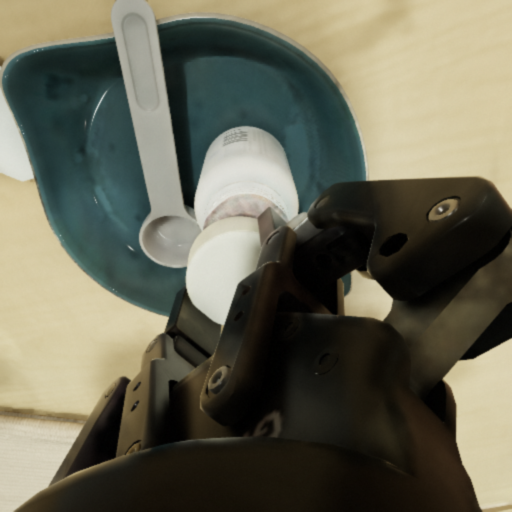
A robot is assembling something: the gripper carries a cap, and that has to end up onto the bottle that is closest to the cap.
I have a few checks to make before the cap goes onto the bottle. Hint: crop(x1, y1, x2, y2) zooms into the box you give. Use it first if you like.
crop(150, 180, 340, 370)
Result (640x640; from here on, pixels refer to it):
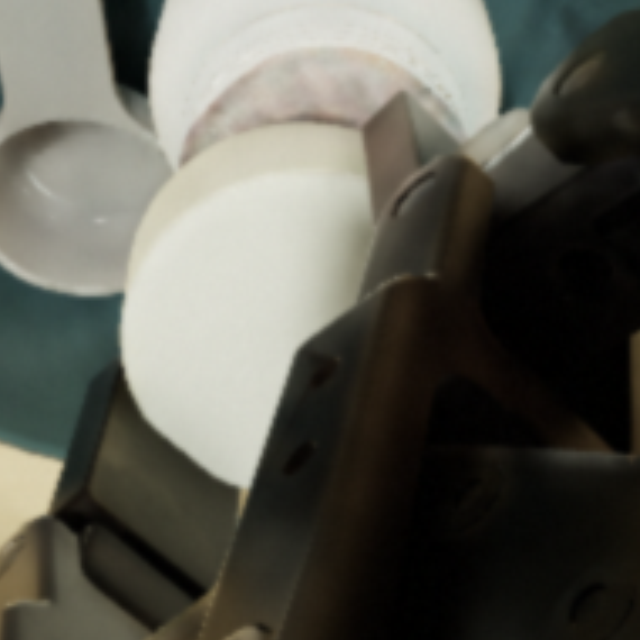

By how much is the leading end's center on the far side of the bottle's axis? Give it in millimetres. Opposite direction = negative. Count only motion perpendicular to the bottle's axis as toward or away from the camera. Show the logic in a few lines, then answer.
Leading end at (300, 283), bottle at (326, 185)
Gap along the axis ≈ 3.9 mm
Pushed straight on, it lands at (300, 267)
Its miss has a component of 82.2 px to the far side
Scale that way ≈ 6.68 px/mm
Offset = 82.2 / 6.68 = 12.3 mm
Answer: 12.3

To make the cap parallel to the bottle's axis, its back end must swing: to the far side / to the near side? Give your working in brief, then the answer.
If it were straight, the cap would be seen about 32° from end-on
It's seen about 25° from end-on
Its back end leans 32 - 25 = 7° to the near side, so its leading end points to the far side
Answer: Far side
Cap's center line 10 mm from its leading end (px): (304, 318)
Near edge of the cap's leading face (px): (299, 121)
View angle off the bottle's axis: 28 degrees
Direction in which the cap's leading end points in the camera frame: [-0.08, -0.41, 0.91]
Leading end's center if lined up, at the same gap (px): (326, 200)
